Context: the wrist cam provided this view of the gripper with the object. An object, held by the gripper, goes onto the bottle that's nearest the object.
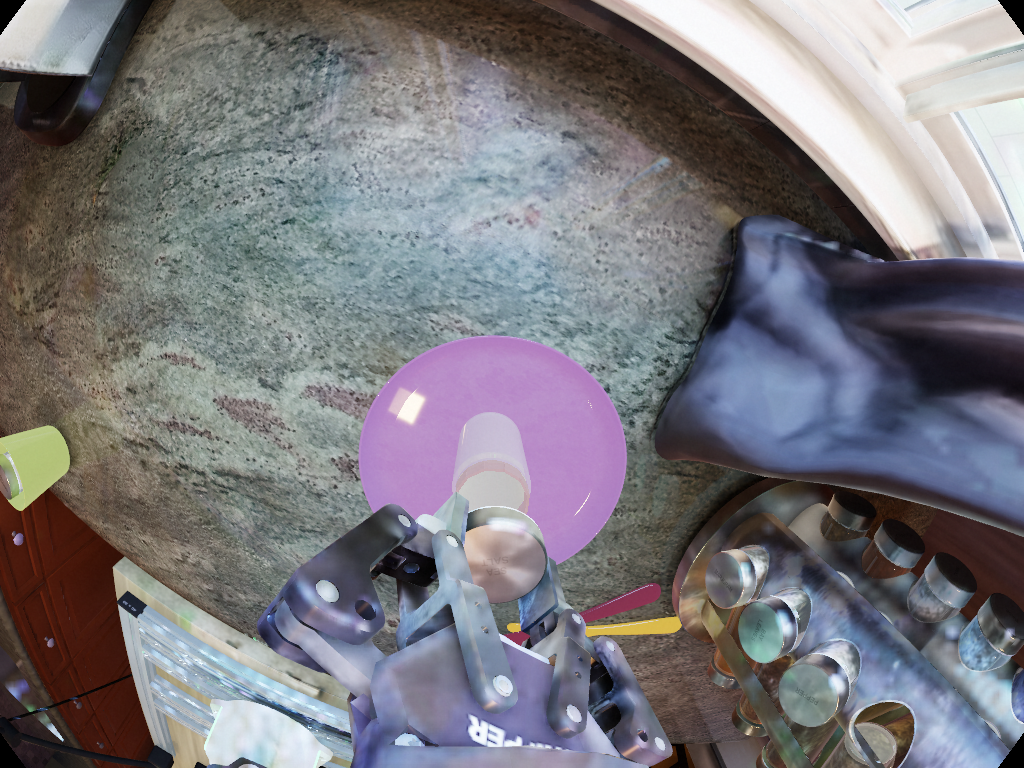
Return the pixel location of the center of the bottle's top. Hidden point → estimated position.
[492, 502]
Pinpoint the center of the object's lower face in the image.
[494, 548]
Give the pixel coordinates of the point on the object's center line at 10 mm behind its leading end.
[495, 561]
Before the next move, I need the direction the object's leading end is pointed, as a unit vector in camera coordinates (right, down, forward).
[-0.08, -0.21, 0.97]
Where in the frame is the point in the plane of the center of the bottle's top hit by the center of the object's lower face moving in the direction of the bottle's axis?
[492, 512]
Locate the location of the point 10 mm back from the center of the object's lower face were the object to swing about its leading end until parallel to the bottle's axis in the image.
[494, 561]
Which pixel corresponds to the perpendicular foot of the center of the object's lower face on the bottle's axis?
[493, 536]
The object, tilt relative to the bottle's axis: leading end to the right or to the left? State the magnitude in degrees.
1° left
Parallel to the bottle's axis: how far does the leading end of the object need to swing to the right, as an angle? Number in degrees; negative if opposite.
1
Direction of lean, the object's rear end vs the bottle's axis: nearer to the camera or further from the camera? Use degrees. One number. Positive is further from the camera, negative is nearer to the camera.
-1
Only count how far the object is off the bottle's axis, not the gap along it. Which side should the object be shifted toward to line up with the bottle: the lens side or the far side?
the lens side
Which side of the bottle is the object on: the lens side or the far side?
the far side
